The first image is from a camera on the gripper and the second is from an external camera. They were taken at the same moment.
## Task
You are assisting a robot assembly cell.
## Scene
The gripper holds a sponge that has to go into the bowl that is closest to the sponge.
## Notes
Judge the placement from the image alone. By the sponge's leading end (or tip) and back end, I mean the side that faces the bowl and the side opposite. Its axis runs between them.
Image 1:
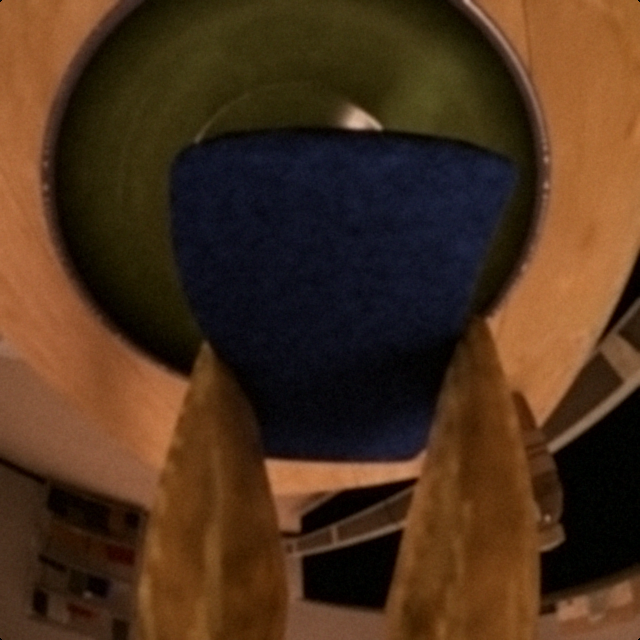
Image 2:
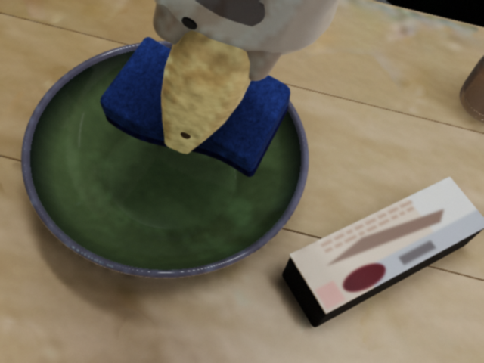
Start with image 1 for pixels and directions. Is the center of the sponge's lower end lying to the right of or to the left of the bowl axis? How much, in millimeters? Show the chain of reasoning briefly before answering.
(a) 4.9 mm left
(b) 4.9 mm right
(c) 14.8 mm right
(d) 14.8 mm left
Leading end at (341, 321), bowl at (291, 241)
Gap along the axis ≈ 25.8 mm
Pushed straight in, it lands at (334, 274)
Its miss has a component of 41.1 px to the right
Scale that way ≈ 2.77 px/mm
Offset = 41.1 / 2.77 = 14.8 mm
Final answer: c

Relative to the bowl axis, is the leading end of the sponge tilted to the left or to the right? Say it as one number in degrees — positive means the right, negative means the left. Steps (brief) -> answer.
Leading end at (341, 321)
20 mm back along its center line: (341, 369)
If it were straight, that would be at (348, 372)
The difference has a component of 6.8 px to the left
At about 3.73 px/mm, that's 6.8 / 3.73 = 1.8 mm
Its back end leans asin(1.8 / 20) = 5° that way, so its leading end points to the right
Final answer: 5

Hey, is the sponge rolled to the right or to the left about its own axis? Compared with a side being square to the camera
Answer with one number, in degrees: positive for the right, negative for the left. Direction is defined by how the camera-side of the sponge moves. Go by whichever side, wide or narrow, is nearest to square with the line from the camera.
-1

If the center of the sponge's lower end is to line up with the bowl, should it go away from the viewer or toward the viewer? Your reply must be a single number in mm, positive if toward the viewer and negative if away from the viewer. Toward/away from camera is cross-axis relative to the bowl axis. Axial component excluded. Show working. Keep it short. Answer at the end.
Image 1: leading end at (341, 321), bowl at (291, 241)
Image 2: leading end at (197, 113), bowl at (169, 141)
Let g be the gap along the axis, d the offset away from image 1's camera, and s the offset to the right in image 1
s ≈ 14.8 mm
In image 1 it looks 23.5 mm out along the axis: 0.48 g + 0.87 d - 0.12 s = 23.5
In image 2 it looks 19.9 mm out along the axis: 0.58 g - 0.38 d + 0.72 s = 19.9
Solving: g = 25.7 mm, d = 14.9 mm
Final answer: 14.9

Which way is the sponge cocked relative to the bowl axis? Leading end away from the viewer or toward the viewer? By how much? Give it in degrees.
away, 4 degrees
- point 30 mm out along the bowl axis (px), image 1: (288, 295)
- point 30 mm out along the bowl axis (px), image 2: (169, 116)
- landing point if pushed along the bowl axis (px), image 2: (196, 134)
